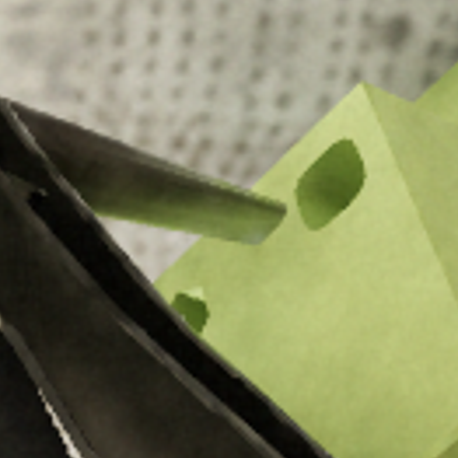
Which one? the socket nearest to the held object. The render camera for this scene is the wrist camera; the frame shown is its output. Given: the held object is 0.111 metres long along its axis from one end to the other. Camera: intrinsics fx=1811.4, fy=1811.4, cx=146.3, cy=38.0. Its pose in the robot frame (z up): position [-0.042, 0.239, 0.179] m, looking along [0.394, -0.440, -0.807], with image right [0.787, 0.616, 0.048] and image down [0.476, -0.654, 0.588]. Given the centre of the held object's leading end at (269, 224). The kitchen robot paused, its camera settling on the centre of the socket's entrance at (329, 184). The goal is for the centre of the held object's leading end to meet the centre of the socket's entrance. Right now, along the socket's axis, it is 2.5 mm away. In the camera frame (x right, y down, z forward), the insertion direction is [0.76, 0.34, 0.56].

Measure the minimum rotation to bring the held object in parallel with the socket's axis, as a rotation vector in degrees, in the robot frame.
[-1, -2, -4]

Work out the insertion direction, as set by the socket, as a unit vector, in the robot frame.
[0.98, 0.00, -0.21]

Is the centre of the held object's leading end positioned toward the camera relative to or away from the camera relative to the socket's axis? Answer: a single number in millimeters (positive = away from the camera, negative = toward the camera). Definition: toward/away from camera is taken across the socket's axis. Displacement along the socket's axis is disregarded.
2.9

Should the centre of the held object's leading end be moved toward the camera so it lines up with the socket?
yes

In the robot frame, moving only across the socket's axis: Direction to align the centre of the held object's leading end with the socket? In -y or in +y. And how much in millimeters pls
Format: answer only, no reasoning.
6.2 mm +y

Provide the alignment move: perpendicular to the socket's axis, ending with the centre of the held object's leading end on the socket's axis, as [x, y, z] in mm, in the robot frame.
[-0.2, 6.2, -0.9]

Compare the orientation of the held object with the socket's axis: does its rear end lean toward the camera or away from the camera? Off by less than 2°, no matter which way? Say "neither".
neither

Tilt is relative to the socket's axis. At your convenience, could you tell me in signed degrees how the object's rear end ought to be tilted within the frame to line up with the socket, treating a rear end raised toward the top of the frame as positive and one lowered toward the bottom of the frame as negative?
+4°

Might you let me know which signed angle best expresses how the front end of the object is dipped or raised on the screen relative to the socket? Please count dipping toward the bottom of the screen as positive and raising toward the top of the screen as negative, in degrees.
-4°
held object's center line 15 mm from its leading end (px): (141, 188)
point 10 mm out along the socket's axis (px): (251, 151)
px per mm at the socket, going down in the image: 10.9
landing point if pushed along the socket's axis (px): (288, 232)
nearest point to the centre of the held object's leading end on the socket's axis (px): (310, 176)
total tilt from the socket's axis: 4°
